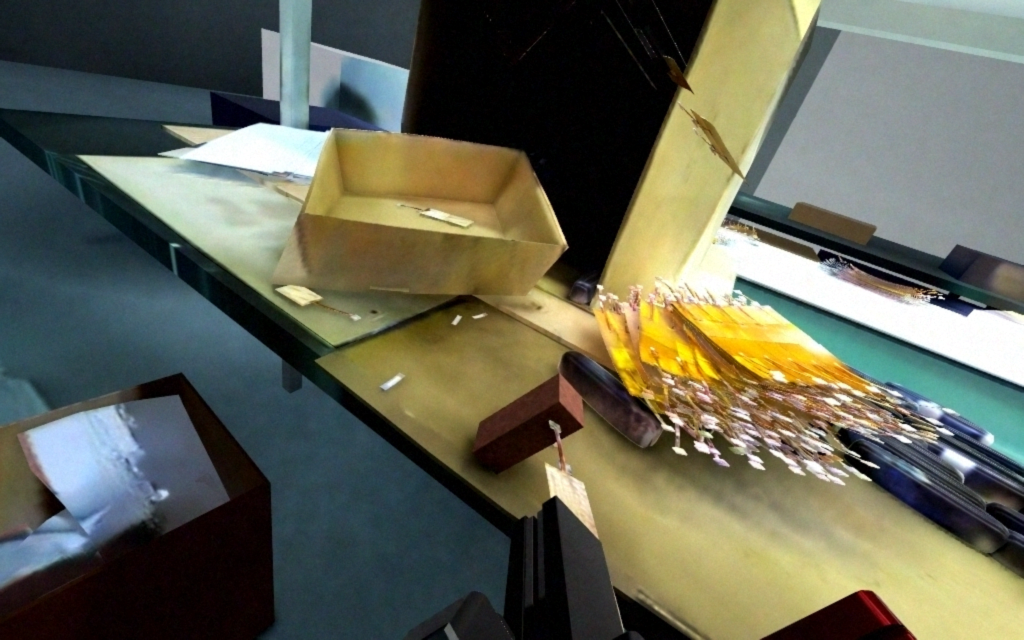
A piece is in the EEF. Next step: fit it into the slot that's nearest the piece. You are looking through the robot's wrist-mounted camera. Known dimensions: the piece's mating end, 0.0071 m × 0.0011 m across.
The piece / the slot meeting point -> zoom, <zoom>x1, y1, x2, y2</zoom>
<zoom>510, 390, 610, 490</zoom>
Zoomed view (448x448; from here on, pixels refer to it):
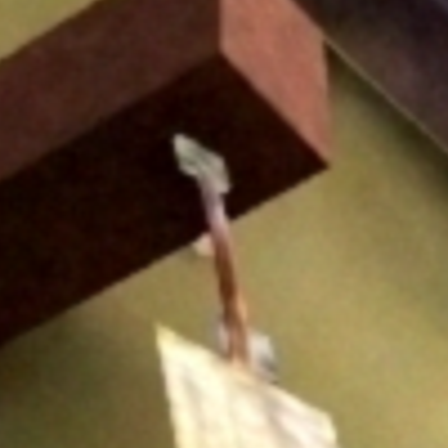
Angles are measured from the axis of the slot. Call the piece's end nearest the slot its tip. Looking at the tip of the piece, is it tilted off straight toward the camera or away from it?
Away
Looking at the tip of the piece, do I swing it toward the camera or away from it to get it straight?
Toward
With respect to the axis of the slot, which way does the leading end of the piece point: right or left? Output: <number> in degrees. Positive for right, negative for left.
-7.8
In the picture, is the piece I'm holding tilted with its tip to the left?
Yes
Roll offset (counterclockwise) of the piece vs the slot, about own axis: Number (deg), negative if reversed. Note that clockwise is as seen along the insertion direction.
15.0
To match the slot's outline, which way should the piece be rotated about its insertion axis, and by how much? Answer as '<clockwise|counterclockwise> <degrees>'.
clockwise 15.0
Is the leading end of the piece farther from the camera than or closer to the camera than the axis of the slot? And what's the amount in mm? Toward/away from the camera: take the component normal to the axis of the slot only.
2.9 mm closer
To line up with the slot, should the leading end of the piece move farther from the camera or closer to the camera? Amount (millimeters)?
2.9 mm farther
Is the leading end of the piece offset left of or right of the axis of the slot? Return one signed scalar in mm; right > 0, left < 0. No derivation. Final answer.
0.5
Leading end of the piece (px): [197, 148]
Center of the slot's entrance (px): [193, 160]
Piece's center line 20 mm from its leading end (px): [219, 248]
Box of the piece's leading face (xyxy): [173, 132, 222, 164]
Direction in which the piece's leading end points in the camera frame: [-0.03, -0.35, 0.94]
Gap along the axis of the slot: 1.1 mm
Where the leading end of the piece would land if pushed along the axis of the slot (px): [198, 142]
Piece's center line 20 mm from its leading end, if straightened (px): [196, 264]
